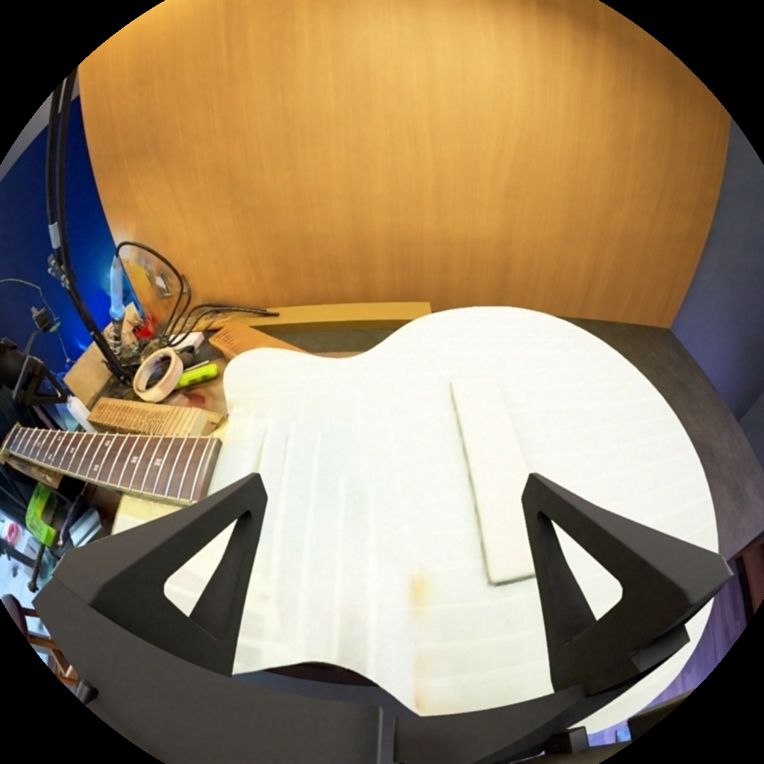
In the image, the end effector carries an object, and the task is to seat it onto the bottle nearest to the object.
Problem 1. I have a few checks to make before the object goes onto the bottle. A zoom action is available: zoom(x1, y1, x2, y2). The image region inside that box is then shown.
zoom(10, 350, 110, 450)
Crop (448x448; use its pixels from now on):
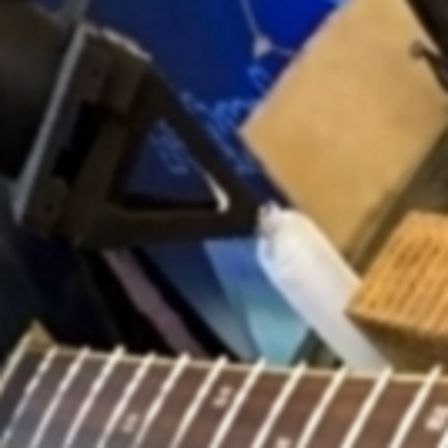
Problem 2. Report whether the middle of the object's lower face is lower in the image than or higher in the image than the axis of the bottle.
Lower
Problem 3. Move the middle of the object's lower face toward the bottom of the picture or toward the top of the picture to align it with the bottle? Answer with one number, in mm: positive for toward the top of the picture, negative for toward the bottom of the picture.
+7.6
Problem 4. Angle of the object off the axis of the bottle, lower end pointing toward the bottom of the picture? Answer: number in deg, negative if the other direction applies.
+3.0
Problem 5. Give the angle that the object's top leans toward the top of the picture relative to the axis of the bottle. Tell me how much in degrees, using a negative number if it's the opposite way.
+3.0
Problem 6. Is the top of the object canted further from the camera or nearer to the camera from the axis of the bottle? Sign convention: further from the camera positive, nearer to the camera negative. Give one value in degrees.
+2.0
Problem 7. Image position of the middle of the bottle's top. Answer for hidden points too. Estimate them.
(263, 213)
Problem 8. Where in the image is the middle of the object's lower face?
(248, 224)
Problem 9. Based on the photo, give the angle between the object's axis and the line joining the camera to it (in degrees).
71.3°
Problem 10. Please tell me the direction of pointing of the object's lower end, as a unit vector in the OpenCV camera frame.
[0.05, 0.75, 0.66]
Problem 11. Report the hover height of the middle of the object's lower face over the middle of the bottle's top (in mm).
2.1 mm
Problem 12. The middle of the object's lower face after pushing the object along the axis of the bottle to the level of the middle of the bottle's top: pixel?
(251, 228)
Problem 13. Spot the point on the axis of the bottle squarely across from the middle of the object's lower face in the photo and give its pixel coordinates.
(260, 209)
